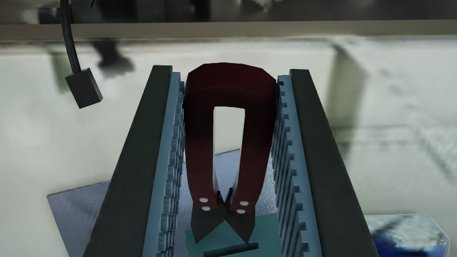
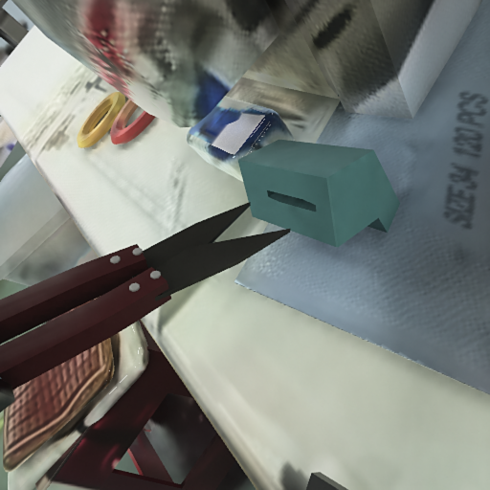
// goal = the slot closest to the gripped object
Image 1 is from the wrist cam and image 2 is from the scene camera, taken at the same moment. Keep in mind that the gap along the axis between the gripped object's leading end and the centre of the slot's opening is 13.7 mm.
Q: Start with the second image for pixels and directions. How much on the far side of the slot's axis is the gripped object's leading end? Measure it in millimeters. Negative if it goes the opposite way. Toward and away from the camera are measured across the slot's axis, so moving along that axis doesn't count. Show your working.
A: The second image: leading end at [269, 216], slot at [290, 200]
The first image: leading end at [221, 242], slot at [231, 250]
Let g be the gap along the axis, d the offset away from the second image's camera, and s the offset downward in the second image
s ≈ 0.9 mm
In the second image it looks 8.8 mm out along the axis: 0.82 g + 0.57 d = 8.8
In the first image it looks -3.8 mm across the axis (right is positive): 0.78 d - 0.62 s = -3.8
Solving: g = 13.6 mm, d = -4.2 mm
So: -4.2

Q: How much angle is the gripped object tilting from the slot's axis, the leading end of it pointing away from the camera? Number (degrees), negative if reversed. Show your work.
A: Leading end at [269, 216]
50 mm back along its center line: [134, 281]
If it were straight, that would be at [141, 293]
The difference has a component of 0.7 px away from the camera
At about 0.61 px/mm, that's 0.7 / 0.61 = 1.1 mm
Its rear end leans asin(1.1 / 50) = 1° that way, so its leading end points toward the camera
So: -1

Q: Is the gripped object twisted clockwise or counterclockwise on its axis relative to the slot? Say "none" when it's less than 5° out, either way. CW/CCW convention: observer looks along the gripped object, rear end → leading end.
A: clockwise

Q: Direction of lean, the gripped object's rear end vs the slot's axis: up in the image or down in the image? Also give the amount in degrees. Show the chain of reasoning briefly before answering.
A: Leading end at [269, 216]
50 mm back along its center line: [134, 281]
If it were straight, that would be at [141, 293]
The difference has a component of 13.6 px up in the image
At about 3.46 px/mm, that's 13.6 / 3.46 = 3.9 mm
Its rear end leans asin(3.9 / 50) = 4° that way, so its leading end points down in the image
So: 4° up
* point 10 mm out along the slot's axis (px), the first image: [230, 241]
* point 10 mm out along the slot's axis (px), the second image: [270, 212]
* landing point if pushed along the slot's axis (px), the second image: [297, 199]
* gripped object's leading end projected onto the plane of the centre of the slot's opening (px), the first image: [223, 254]

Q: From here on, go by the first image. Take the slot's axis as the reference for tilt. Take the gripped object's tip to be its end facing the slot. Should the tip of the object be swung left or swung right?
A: It should be swung right.

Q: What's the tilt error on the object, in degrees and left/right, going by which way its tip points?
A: 4° left
